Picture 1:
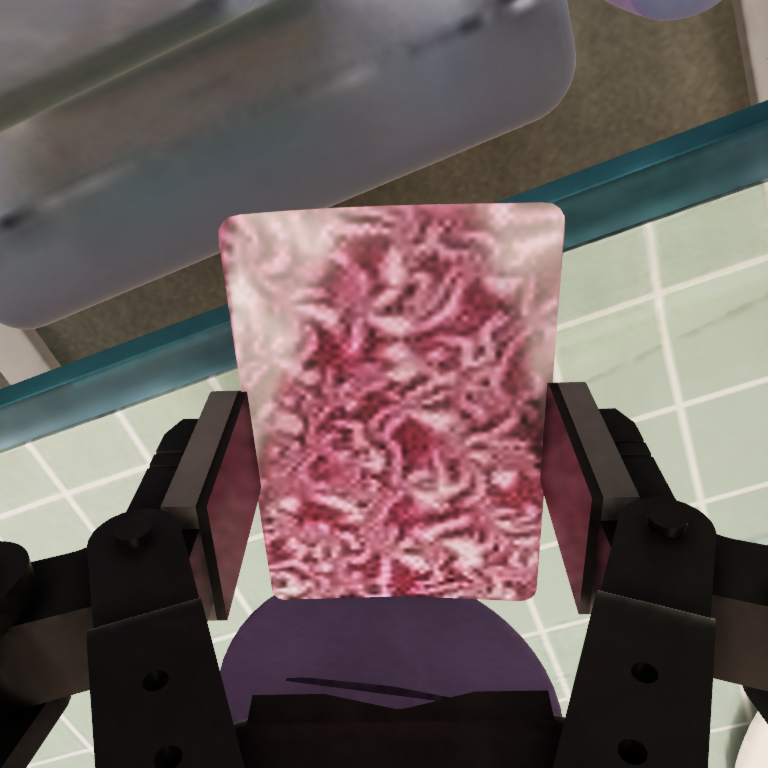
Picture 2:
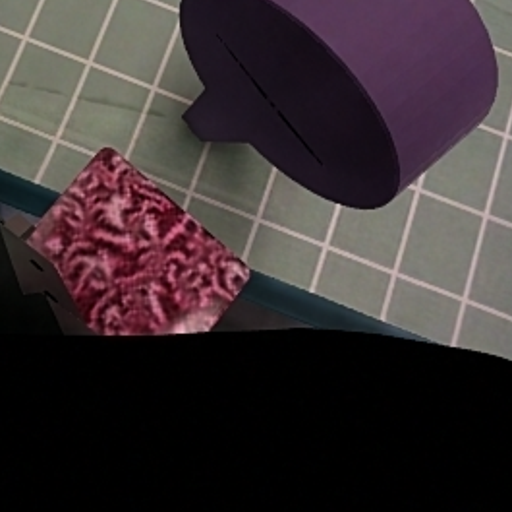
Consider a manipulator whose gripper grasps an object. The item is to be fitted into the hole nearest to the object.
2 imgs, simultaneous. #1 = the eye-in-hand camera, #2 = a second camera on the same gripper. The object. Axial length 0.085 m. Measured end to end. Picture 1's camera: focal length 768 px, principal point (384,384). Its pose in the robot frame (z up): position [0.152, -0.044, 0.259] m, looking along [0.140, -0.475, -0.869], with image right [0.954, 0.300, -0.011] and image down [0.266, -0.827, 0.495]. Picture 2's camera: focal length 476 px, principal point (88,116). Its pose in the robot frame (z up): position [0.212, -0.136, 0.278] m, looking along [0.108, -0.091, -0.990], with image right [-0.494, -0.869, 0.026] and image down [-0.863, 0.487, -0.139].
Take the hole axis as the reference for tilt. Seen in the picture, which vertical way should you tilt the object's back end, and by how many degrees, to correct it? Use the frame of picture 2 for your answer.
Up, 11°

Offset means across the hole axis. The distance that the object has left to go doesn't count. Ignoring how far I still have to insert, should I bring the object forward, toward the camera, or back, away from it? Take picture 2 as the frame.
I should bring it back.

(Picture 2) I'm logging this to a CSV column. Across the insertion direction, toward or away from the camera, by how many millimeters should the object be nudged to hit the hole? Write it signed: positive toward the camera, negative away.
-13.5

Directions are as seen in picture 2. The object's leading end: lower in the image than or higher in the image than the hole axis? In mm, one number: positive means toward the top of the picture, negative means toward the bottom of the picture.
-7.8
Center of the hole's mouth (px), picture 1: (393,690)
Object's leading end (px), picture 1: (403,598)
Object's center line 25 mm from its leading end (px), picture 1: (400,506)
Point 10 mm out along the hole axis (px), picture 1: (400,664)
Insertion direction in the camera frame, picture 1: [-0.16, 0.86, 0.49]
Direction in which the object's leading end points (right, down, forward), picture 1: [0.04, 0.87, 0.49]
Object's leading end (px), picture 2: (179,205)
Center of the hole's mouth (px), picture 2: (268,100)
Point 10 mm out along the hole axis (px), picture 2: (245,118)
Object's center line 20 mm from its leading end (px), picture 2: (134,260)
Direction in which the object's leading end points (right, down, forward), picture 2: [0.65, -0.75, 0.12]
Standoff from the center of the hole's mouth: 47.3 mm
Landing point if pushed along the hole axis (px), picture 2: (300,107)
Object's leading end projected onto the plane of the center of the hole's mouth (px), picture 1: (370,737)
